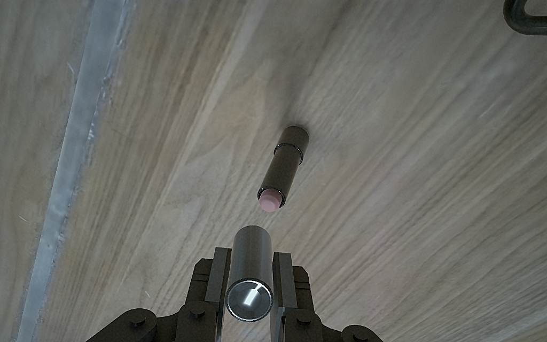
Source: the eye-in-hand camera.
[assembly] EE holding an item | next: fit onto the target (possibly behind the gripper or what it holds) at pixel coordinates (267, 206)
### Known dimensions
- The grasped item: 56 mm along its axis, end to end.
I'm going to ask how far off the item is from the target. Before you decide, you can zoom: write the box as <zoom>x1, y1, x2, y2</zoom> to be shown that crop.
<zoom>190, 190, 320, 320</zoom>
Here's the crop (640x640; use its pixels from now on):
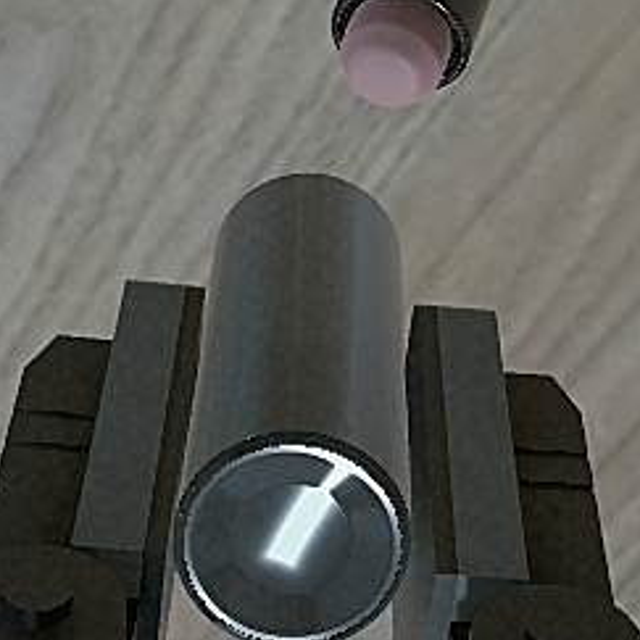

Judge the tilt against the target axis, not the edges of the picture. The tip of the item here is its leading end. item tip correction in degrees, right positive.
7.1

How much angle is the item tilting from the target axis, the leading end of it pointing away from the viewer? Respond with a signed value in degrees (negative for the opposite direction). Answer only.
27.6

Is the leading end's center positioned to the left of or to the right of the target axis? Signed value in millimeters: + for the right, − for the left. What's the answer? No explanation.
-0.2

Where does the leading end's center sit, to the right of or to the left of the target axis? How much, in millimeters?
Left, 0.2 mm

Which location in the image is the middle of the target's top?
(383, 79)

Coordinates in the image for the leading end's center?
(307, 261)

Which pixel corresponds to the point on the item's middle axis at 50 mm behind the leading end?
(295, 506)

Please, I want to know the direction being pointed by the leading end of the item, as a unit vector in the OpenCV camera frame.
[-0.02, -0.23, 0.97]

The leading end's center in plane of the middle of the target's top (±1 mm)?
No
